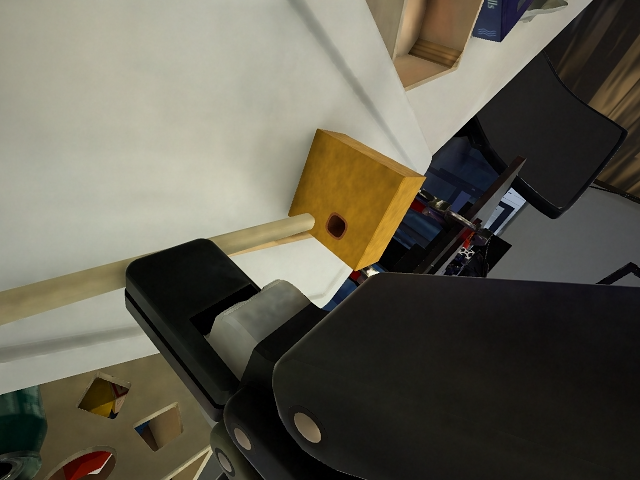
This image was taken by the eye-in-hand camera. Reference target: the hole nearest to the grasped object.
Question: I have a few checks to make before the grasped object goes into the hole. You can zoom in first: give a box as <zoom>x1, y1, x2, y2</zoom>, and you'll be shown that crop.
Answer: <zoom>240, 150, 390, 300</zoom>
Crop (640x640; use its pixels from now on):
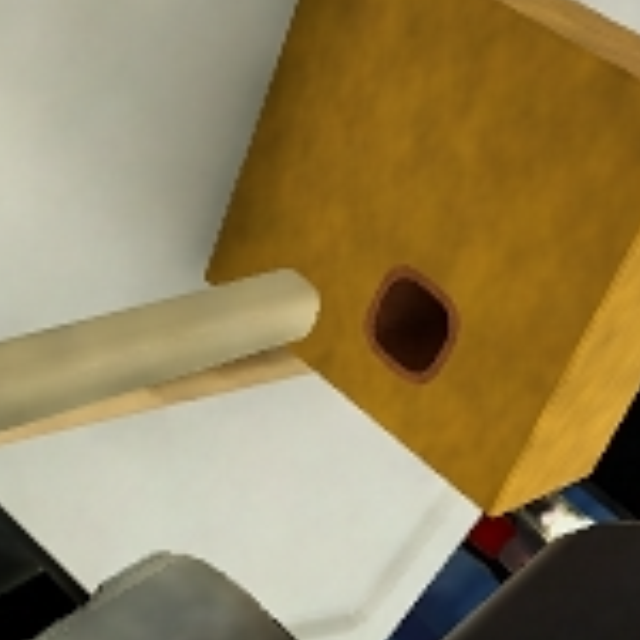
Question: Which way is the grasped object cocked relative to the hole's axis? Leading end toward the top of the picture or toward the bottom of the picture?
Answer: up
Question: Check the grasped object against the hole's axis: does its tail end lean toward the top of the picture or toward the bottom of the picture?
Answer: down
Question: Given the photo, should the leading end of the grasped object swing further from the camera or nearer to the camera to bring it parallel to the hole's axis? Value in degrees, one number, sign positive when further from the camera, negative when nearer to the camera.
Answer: 1
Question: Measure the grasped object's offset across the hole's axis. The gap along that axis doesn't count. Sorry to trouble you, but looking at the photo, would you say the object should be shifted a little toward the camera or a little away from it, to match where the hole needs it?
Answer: away
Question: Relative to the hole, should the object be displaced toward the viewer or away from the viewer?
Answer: Away from the viewer
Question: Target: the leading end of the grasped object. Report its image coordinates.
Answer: (295,302)
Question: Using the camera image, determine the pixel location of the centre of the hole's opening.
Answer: (410,325)
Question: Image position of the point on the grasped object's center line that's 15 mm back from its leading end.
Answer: (182,334)
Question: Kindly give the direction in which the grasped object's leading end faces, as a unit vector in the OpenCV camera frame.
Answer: [0.64, -0.24, 0.73]
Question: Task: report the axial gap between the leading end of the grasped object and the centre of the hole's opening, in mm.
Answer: 29
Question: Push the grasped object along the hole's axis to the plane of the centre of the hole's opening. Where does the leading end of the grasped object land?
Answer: (465,274)
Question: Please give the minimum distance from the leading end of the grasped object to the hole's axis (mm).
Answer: 10
